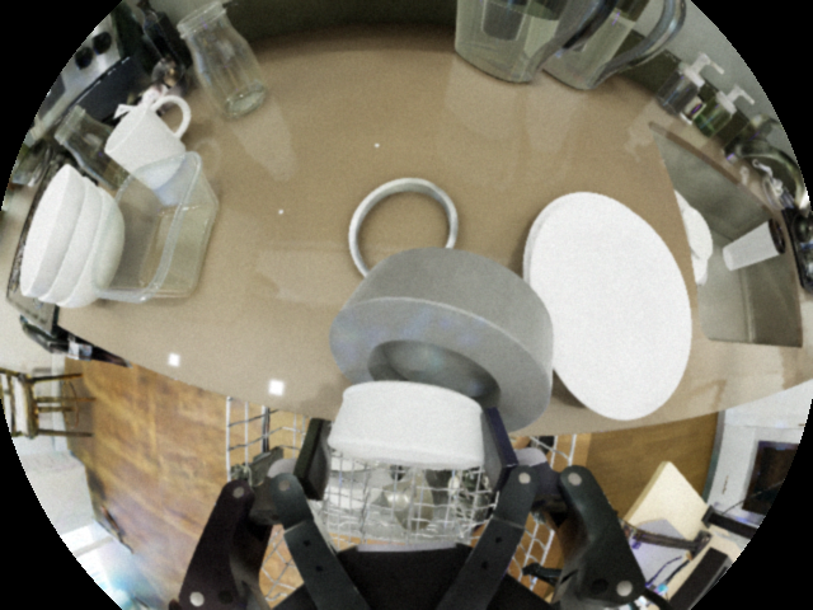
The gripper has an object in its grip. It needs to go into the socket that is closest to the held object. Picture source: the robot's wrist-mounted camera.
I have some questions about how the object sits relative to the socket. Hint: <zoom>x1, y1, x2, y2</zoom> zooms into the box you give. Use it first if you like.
<zoom>250, 240, 550, 540</zoom>
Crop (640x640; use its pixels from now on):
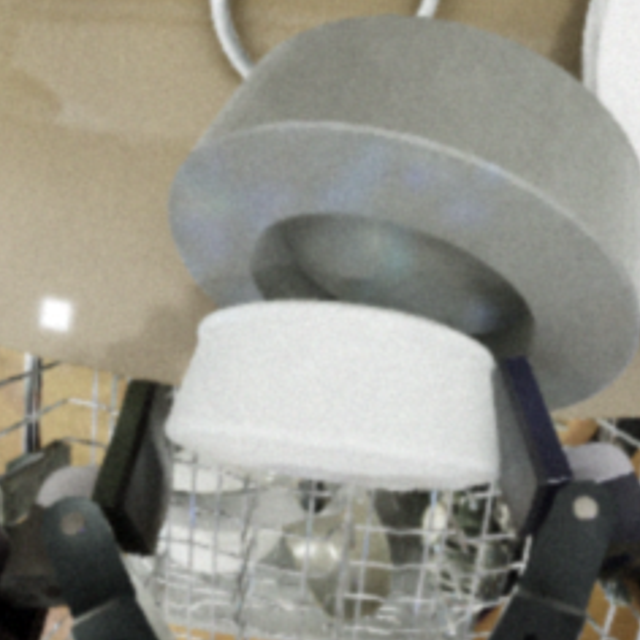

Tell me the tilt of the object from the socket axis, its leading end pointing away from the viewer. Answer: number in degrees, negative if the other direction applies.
-7

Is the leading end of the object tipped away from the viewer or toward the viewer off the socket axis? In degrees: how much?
Toward, 7 deg
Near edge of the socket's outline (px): (421, 230)
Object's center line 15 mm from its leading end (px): (337, 412)
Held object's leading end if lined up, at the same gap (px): (369, 359)
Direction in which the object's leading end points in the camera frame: [0.13, -0.79, 0.59]
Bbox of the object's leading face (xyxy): [205, 294, 490, 387]
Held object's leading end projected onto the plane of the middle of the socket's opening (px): (364, 305)
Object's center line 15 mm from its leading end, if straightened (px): (323, 406)
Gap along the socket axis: 13.0 mm
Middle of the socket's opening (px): (386, 313)

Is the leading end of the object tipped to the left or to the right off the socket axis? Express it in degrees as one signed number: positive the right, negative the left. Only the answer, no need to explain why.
-14

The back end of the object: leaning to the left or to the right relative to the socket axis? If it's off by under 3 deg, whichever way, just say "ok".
Right
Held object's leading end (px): (346, 350)

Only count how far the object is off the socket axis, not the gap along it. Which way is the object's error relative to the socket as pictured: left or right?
Left

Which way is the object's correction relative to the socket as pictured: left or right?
Right
